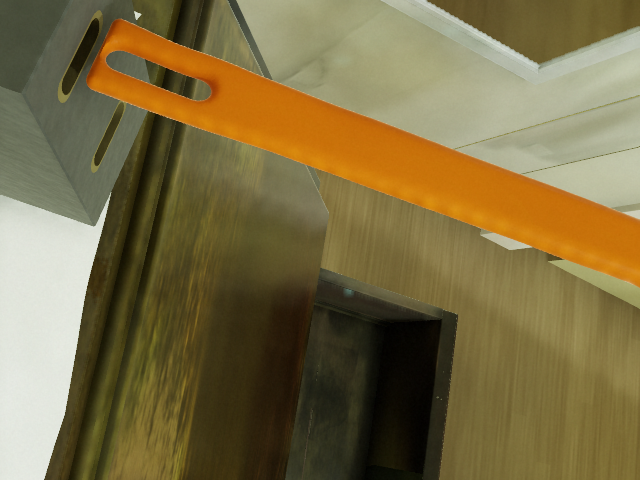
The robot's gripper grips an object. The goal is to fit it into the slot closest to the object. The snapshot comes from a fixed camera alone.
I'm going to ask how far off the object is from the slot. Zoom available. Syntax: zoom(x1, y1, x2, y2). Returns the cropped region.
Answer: zoom(30, 0, 410, 380)
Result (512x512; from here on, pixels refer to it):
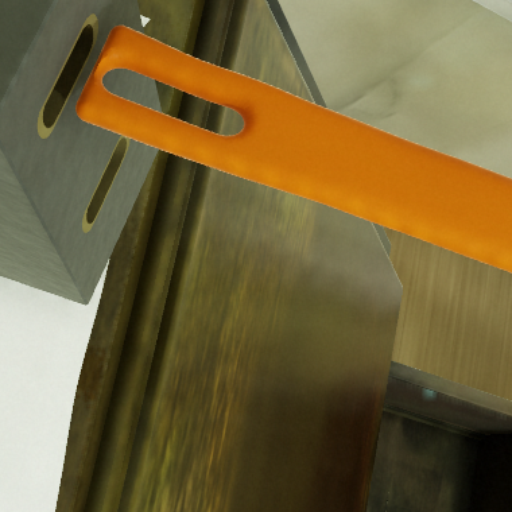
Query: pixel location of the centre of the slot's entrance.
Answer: (68, 76)
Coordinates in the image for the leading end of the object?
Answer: (92, 69)
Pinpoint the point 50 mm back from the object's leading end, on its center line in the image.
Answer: (330, 160)
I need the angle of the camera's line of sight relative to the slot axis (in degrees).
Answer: 70°
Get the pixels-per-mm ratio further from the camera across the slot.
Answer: 1.9
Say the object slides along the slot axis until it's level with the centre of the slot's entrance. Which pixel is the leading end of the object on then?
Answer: (74, 63)
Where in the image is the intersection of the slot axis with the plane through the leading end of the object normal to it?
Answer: (86, 82)
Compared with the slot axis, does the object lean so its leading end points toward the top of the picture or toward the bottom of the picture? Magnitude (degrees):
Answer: up, 2°
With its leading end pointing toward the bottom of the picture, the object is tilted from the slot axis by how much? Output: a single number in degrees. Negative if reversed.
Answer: -2
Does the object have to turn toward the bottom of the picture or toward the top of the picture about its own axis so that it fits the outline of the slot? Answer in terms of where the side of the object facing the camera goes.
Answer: down
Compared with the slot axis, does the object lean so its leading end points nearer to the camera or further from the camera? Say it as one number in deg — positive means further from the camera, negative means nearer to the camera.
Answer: -10
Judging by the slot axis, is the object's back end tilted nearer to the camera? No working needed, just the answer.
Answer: no
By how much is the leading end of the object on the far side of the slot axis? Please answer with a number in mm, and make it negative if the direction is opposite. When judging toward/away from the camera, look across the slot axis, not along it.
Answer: 0.8
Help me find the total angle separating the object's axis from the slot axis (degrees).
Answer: 10°
